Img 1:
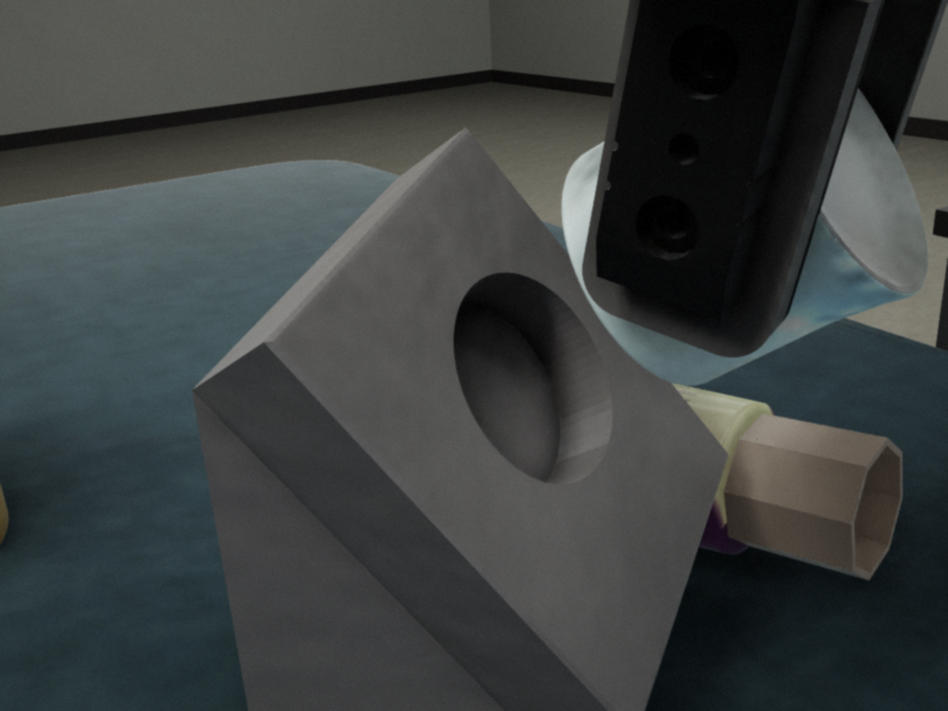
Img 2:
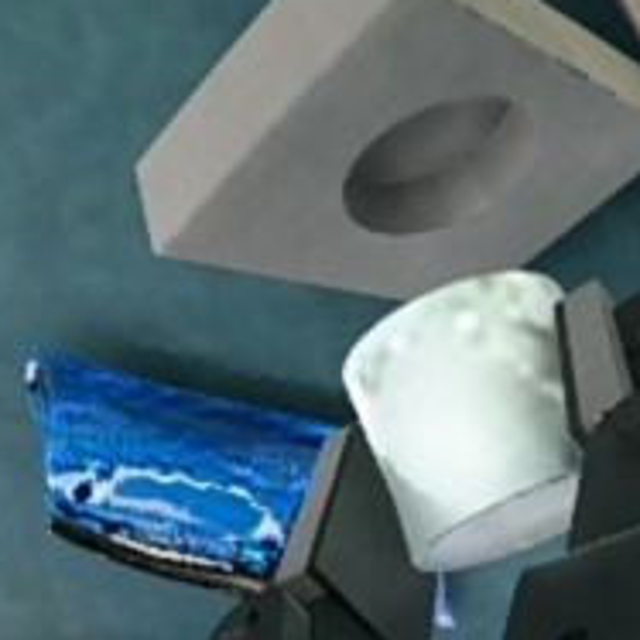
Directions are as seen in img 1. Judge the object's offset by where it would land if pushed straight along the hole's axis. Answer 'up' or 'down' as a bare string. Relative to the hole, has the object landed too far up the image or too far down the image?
up
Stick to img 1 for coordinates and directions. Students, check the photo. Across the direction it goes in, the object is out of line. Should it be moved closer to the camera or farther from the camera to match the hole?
Farther
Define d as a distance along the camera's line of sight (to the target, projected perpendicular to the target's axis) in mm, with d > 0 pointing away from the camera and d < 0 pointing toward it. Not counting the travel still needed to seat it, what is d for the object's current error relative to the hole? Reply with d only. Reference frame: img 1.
-8.0
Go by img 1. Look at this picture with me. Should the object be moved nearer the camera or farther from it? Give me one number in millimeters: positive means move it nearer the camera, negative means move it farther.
-8.0 mm
